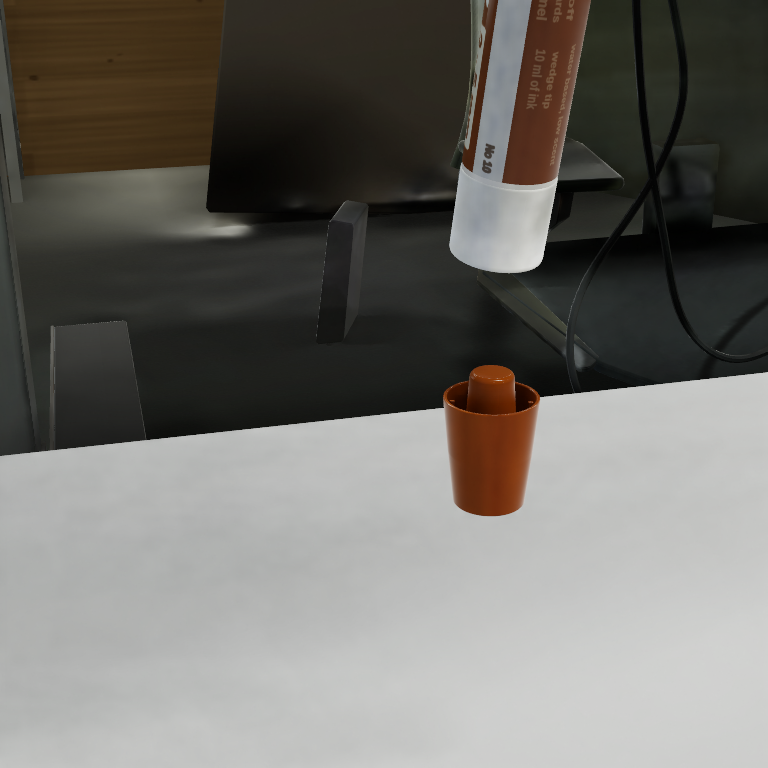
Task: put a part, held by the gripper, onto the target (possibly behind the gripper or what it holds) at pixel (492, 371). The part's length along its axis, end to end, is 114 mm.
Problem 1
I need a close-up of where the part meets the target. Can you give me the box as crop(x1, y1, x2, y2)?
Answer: crop(320, 60, 670, 410)
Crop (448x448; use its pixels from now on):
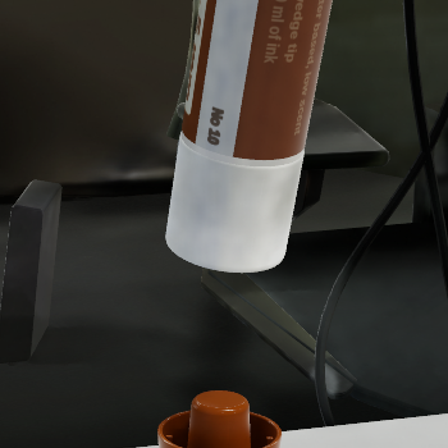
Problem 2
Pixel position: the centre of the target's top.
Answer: (220, 399)
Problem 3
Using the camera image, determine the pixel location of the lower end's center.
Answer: (224, 246)
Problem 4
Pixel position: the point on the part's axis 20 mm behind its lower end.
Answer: (246, 117)
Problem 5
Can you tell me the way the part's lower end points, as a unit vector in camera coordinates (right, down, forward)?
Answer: [-0.10, 0.85, 0.52]
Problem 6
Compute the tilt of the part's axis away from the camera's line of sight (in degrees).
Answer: 65
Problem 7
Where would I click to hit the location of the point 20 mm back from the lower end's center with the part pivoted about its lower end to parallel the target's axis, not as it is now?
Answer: (228, 110)
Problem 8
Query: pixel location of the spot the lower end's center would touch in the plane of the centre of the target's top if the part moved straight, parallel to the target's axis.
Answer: (220, 398)
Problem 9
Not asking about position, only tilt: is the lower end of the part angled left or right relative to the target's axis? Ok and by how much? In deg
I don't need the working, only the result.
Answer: 7 degrees left
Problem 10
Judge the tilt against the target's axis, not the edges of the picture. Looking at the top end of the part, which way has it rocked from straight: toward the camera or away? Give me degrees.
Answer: Toward the camera, 9°
